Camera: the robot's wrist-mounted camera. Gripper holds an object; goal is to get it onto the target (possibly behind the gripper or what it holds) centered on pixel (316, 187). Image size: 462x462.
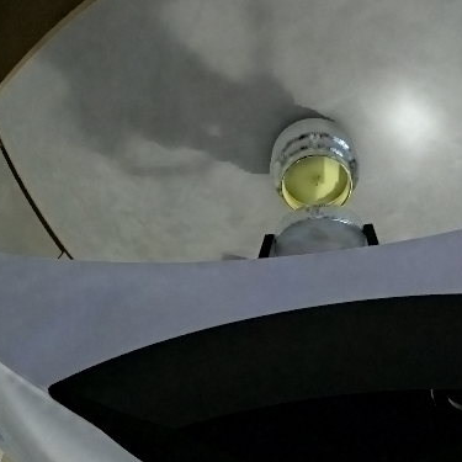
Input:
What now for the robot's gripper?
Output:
Tilt the object's rear end 11° nearer to the camera, pivoting on its leading end. Shift the object 14 mm nearer to the camera. Then guide it straight on.
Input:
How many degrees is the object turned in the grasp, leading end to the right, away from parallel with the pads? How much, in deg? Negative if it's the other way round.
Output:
-1
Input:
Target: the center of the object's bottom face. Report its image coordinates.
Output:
[320, 234]
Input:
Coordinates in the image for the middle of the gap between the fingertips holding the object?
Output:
[320, 237]
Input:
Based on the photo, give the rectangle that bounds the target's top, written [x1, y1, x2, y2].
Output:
[280, 155, 351, 216]
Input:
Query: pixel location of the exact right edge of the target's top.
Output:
[352, 184]
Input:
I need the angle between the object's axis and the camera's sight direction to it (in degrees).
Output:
51°
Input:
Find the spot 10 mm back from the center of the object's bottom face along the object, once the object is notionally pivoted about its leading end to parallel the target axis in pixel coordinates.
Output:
[320, 244]
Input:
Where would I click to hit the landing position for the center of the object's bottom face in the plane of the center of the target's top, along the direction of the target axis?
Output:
[317, 202]
